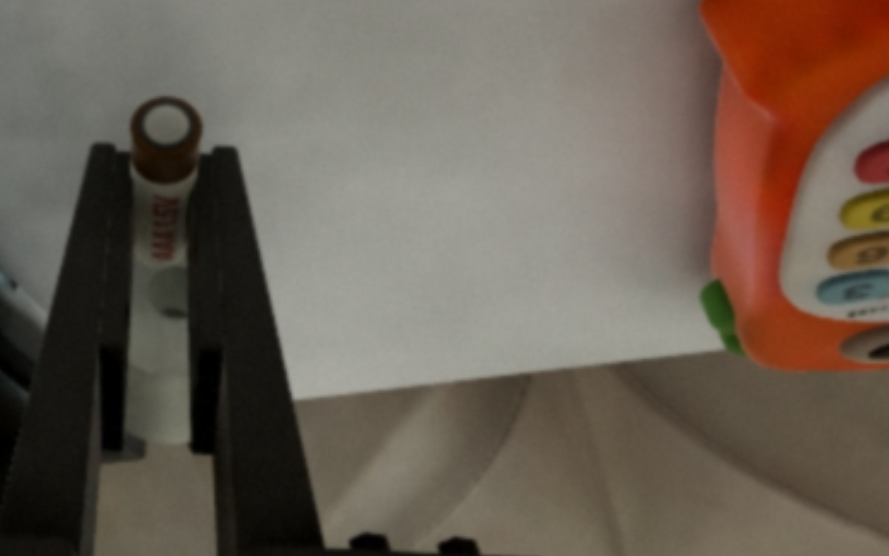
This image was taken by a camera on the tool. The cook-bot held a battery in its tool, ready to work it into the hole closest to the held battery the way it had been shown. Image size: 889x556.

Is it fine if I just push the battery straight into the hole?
Not yet. Tilt the battery's rear end 9 degrees away from the camera, pivoting on its leading end. Move the battery 4.1 mm right and 3.4 mm towards the camera. Then push it straight in.
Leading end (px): (159, 242)
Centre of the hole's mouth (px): (176, 291)
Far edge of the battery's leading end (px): (162, 217)
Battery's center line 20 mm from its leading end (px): (162, 195)
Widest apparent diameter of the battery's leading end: 55 px
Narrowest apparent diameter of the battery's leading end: 51 px

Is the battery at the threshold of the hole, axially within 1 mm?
No
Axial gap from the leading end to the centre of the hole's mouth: 11.6 mm
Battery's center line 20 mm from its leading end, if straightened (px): (164, 180)
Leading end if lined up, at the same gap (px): (180, 261)
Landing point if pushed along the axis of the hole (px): (157, 273)
